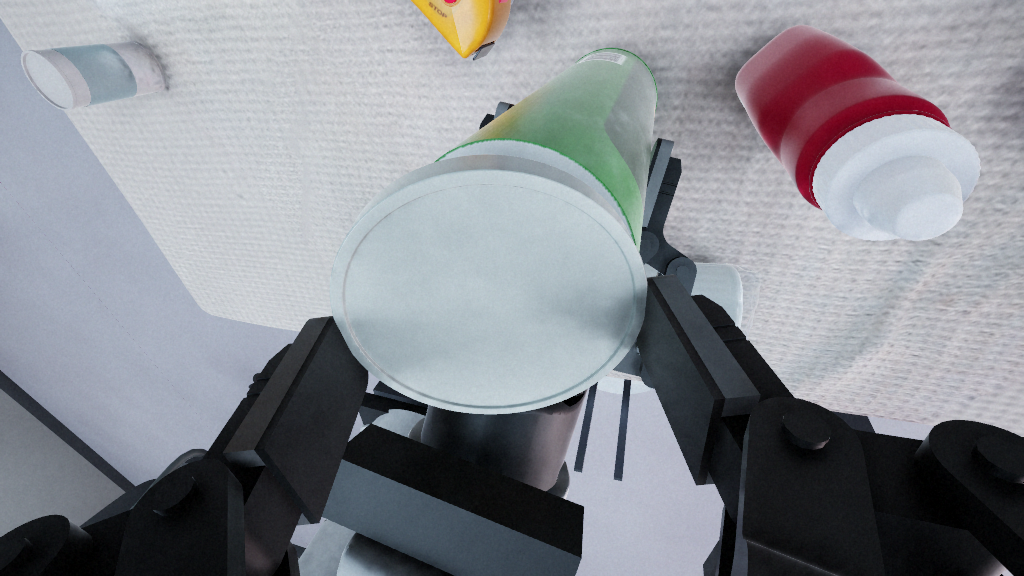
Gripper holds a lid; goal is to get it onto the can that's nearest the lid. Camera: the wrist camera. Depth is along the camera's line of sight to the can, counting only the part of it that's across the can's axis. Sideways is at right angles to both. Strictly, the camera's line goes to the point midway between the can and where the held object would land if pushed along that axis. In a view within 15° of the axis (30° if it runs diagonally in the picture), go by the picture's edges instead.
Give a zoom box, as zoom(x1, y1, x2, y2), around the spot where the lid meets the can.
zoom(180, 30, 670, 520)
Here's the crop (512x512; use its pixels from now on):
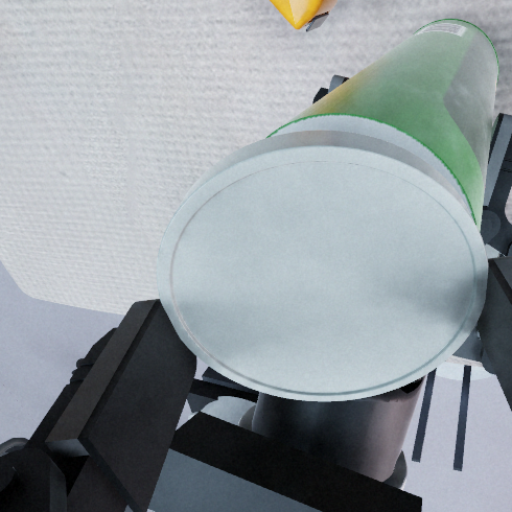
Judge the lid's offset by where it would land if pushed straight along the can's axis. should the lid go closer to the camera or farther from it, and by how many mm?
farther from the camera, 1.4 mm
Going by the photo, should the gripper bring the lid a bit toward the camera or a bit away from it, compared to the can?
A bit away from the camera, 1.4 mm.
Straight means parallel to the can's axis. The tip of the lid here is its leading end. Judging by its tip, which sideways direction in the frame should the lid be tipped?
Right
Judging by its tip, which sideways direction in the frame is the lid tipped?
Left
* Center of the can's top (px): (347, 241)
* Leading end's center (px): (325, 280)
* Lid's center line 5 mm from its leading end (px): (325, 294)
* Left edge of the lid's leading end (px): (171, 226)
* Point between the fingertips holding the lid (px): (329, 310)
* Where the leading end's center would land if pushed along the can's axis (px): (349, 237)
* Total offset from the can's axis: 1.4 mm
